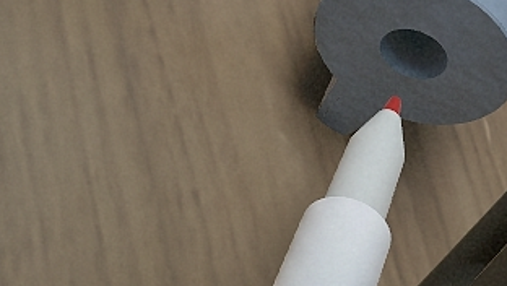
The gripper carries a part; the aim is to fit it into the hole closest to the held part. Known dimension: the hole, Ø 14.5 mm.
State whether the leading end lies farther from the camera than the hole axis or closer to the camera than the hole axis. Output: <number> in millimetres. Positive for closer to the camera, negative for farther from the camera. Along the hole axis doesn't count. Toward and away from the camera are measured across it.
-0.3
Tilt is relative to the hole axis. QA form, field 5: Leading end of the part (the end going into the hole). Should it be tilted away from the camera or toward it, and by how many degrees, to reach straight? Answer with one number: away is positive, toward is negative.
-12°
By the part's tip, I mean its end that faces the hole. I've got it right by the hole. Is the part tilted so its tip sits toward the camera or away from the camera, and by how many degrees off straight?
Tip away from the camera, 12°
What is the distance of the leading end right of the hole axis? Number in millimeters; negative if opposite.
0.0
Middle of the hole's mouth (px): (413, 54)
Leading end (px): (396, 98)
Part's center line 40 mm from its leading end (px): (344, 236)
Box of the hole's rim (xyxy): [379, 28, 447, 79]
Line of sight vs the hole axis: 49 degrees
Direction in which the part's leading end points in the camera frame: [0.23, -0.57, 0.79]
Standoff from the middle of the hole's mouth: 12.2 mm
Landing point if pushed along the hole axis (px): (413, 55)
